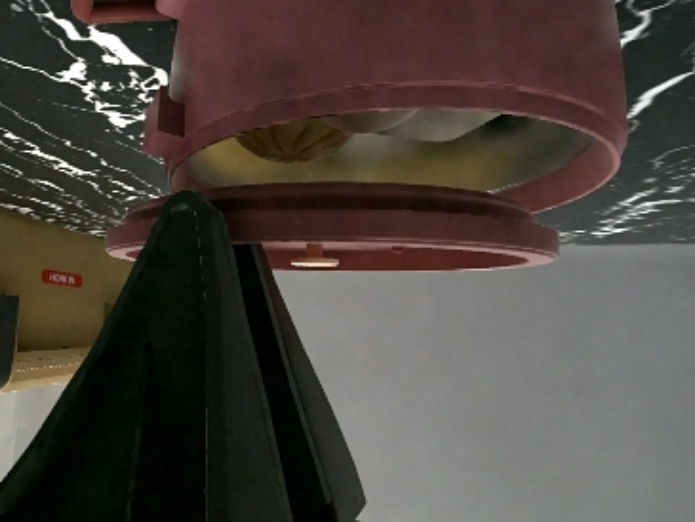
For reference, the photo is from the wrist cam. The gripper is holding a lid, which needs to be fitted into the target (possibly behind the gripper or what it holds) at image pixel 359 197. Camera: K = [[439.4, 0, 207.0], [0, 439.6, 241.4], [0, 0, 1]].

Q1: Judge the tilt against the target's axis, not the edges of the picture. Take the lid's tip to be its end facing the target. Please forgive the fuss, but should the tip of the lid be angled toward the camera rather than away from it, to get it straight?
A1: No

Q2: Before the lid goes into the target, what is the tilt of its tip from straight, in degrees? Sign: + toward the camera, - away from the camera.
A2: +4°

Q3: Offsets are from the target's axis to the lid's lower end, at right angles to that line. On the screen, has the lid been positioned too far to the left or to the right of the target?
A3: It has been positioned too far to the left.

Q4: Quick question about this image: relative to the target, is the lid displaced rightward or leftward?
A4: It's displaced leftward.
